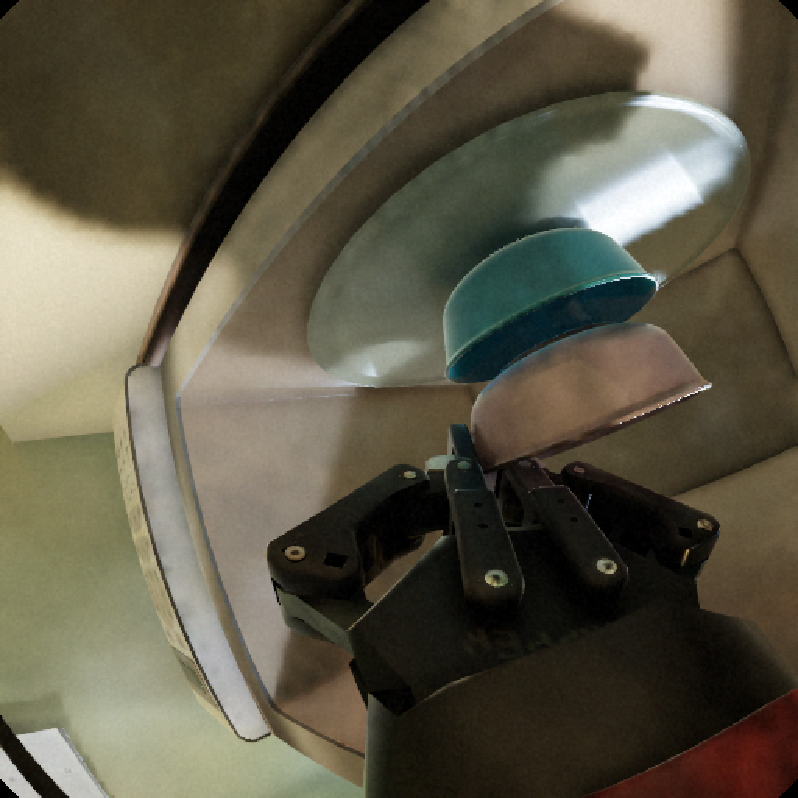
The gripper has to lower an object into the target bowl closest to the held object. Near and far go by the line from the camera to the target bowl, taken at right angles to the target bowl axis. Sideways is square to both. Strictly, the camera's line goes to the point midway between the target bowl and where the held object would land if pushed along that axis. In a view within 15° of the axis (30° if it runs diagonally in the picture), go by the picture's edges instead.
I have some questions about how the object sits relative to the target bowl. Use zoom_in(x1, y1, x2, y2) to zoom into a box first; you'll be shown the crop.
zoom_in(260, 130, 720, 590)
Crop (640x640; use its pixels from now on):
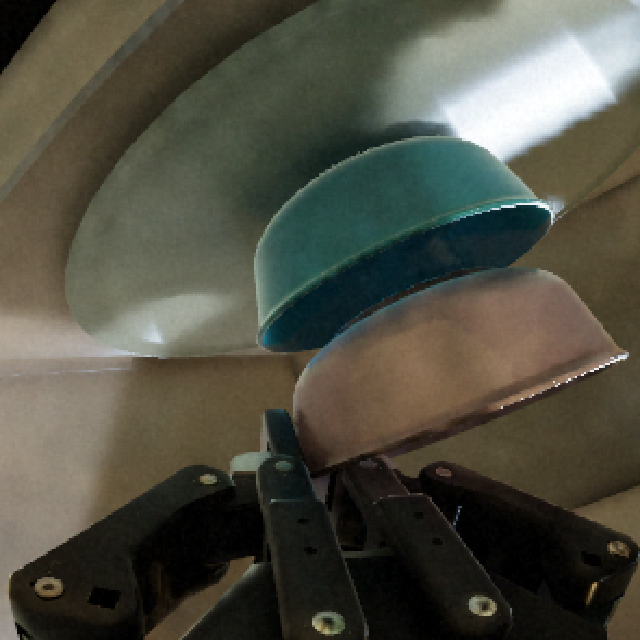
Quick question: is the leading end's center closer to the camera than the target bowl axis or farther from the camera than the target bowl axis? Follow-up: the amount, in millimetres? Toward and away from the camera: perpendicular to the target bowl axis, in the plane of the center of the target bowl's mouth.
Unclear from this view: somewhere between 20.0 mm closer and 5.0 mm closer. A closer look or another angle would help.
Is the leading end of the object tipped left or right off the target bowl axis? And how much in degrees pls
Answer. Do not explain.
Right, 1 degree
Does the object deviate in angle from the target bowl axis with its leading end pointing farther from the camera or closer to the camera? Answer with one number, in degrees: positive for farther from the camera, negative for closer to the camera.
5
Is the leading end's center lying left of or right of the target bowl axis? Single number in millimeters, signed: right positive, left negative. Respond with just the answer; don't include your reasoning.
-0.8
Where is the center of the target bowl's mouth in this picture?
(410, 288)
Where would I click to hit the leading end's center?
(419, 313)
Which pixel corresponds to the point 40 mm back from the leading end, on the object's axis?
(462, 427)
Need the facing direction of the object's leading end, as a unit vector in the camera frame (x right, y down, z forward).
[-0.27, -0.92, 0.28]
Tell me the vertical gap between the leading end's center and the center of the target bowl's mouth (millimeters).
10.9 mm
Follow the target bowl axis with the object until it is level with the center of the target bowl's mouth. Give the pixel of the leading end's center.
(406, 284)
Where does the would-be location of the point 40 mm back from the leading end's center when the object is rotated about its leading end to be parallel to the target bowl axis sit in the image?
(464, 426)
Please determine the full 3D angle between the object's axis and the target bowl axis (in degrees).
5 degrees
